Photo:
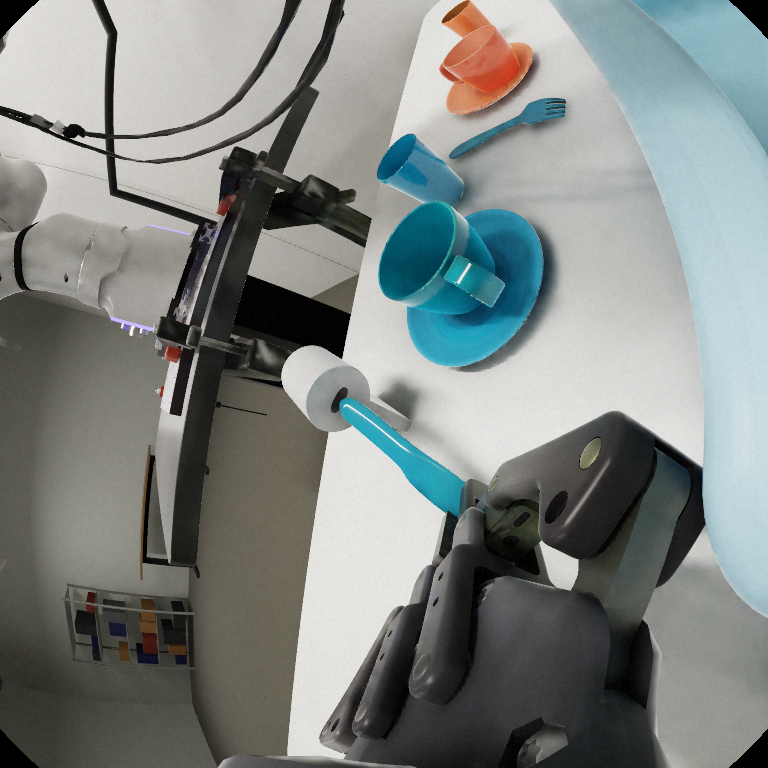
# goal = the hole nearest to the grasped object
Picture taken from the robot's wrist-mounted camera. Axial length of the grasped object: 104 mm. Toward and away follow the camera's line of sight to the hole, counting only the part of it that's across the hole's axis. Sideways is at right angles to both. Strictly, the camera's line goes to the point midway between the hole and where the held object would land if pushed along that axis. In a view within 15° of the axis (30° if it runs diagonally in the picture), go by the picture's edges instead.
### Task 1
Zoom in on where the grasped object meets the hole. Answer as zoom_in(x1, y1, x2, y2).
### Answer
zoom_in(290, 370, 390, 470)
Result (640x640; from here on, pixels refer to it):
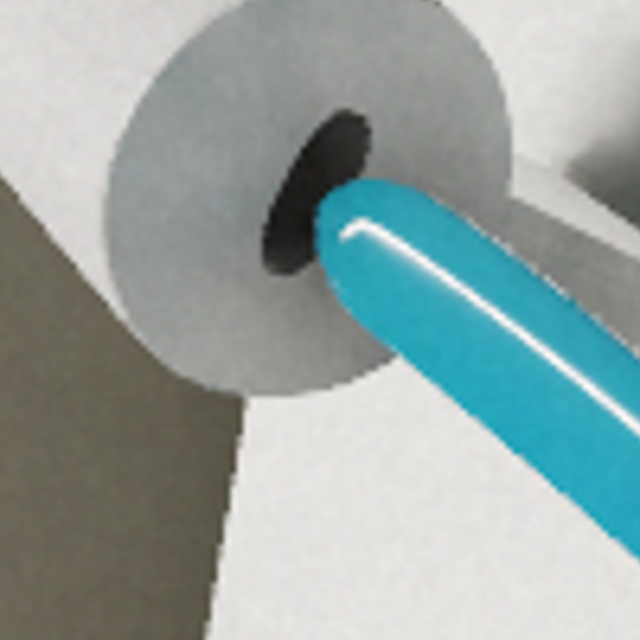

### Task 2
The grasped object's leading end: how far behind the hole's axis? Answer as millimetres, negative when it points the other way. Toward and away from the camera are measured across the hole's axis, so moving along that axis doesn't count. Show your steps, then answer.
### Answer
Leading end at [329, 203], hole at [315, 193]
Gap along the axis ≈ 3.0 mm
Pushed straight in, it lands at [313, 190]
Its miss has a component of 3.8 px toward the viewer
Scale that way ≈ 10.39 px/mm
Offset = 3.8 / 10.39 = 0.4 mm
=> -0.4

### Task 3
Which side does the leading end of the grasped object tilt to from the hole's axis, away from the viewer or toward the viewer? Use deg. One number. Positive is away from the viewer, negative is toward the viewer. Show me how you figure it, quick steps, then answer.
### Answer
Leading end at [329, 203]
30 mm back along its center line: [597, 426]
If it were straight, that would be at [509, 358]
The difference has a component of 138.0 px away from the viewer
At about 10.62 px/mm, that's 138.0 / 10.62 = 13.0 mm
Its tail end leans asin(13.0 / 30) = 26° that way, so its leading end points toward the viewer
=> -26

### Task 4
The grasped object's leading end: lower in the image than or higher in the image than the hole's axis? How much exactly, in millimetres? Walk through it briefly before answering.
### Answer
Leading end at [329, 203], hole at [315, 193]
Gap along the axis ≈ 3.0 mm
Pushed straight in, it lands at [313, 190]
Its miss has a component of 1.4 px toward the top of the picture
Scale that way ≈ 12.33 px/mm
Offset = 1.4 / 12.33 = 0.1 mm
=> Higher, 0.1 mm

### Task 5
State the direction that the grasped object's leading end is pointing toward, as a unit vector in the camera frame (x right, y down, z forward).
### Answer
[-0.71, -0.53, 0.46]

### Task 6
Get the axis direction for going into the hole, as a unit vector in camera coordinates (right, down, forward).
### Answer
[-0.51, -0.32, 0.80]

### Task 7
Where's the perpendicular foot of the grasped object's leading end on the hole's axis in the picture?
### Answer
[331, 207]
